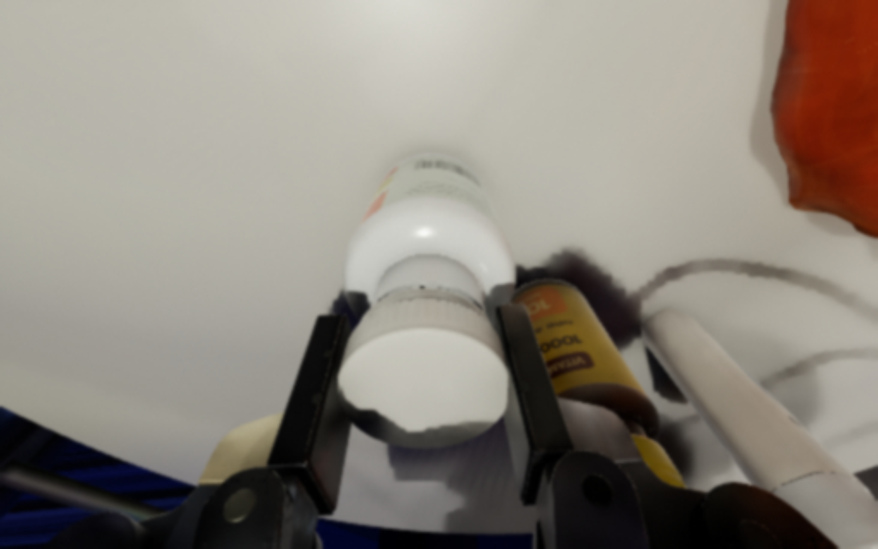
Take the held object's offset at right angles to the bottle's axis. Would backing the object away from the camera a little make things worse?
Yes

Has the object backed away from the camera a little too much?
Yes
